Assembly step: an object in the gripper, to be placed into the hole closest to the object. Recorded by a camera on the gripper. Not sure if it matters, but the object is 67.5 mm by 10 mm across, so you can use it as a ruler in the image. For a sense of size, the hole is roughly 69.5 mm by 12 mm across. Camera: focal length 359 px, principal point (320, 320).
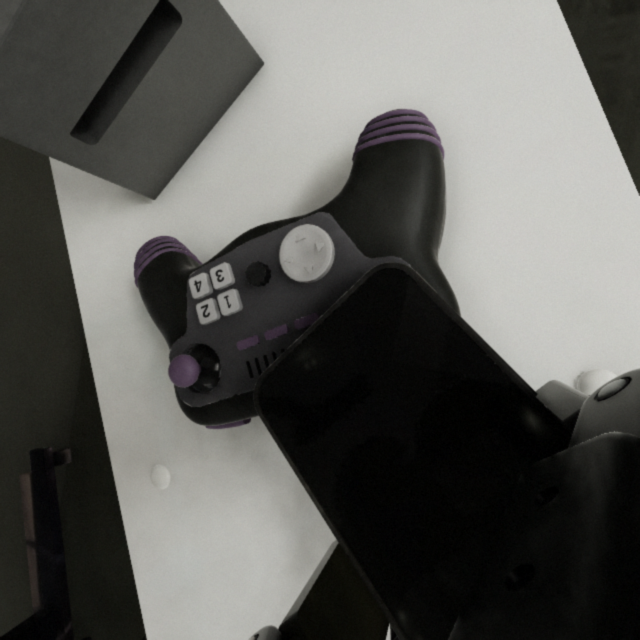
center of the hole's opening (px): (125, 78)
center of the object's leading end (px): (317, 325)
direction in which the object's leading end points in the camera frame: [-0.58, -0.73, 0.36]
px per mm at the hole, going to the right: 2.3
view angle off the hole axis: 35°
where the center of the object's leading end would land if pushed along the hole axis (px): (119, 73)

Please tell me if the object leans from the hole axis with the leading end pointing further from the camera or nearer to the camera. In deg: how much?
7° further

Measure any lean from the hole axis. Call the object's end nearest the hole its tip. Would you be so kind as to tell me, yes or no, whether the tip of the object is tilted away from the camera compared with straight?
Yes

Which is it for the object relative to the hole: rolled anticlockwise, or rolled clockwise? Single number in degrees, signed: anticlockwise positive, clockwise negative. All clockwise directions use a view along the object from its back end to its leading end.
-1

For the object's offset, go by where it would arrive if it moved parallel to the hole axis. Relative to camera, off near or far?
Near
